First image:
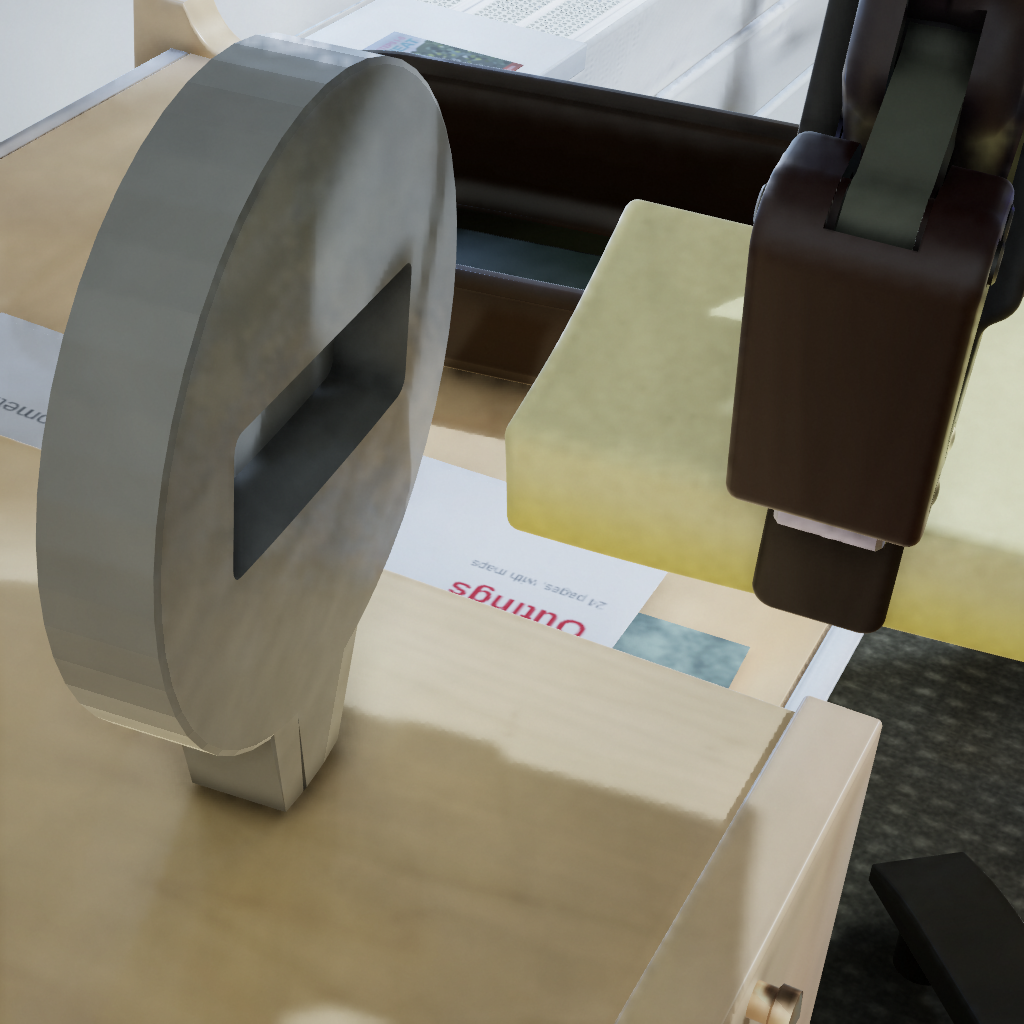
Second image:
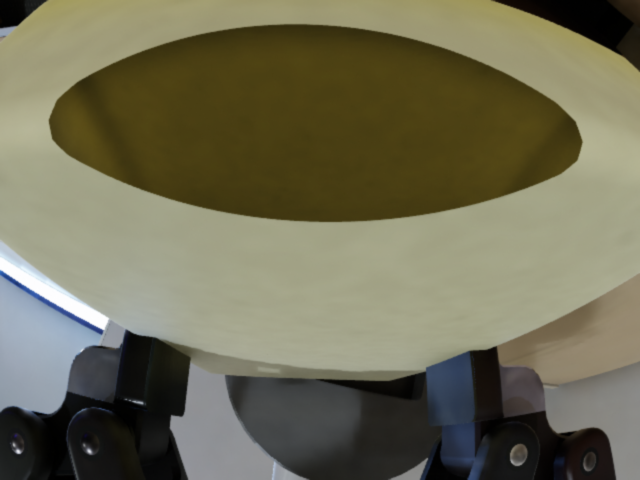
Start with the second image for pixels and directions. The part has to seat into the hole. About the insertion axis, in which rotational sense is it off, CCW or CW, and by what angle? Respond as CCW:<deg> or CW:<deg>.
CCW:13
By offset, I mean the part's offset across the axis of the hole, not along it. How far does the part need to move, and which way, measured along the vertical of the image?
2.0 mm toward the top
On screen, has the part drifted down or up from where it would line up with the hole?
Down
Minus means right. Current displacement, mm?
25.9 mm
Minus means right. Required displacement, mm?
-25.9 mm
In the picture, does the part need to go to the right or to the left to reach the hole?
It needs to go to the right.
